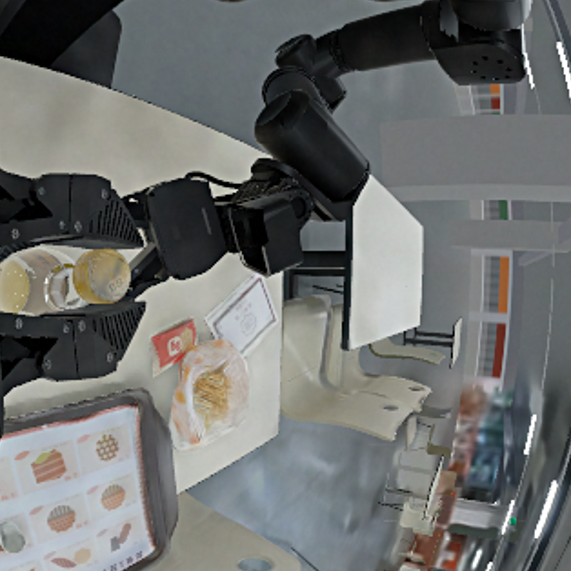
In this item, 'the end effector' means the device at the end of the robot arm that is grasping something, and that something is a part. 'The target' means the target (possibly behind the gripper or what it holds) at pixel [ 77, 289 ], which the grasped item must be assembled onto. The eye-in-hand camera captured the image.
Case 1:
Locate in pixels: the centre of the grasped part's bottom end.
[94, 276]

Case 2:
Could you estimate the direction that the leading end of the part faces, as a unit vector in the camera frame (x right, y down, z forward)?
[-0.85, -0.04, 0.52]

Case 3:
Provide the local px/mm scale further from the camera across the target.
1.4

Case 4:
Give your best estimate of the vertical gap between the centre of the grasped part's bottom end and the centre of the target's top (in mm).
12.2 mm

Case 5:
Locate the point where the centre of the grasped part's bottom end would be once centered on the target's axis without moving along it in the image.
[86, 289]

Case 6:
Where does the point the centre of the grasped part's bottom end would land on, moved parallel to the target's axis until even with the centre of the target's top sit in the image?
[84, 277]

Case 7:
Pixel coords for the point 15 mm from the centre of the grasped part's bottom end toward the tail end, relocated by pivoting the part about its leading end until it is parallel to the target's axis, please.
[107, 275]

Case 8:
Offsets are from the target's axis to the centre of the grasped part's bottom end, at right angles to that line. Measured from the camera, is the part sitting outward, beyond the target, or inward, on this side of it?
Outward

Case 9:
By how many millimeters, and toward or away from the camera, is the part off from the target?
5.5 mm away from the camera.

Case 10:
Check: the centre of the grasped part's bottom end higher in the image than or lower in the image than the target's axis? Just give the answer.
Higher

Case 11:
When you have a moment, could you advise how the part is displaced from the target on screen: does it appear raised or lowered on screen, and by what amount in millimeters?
Raised, 7.2 mm
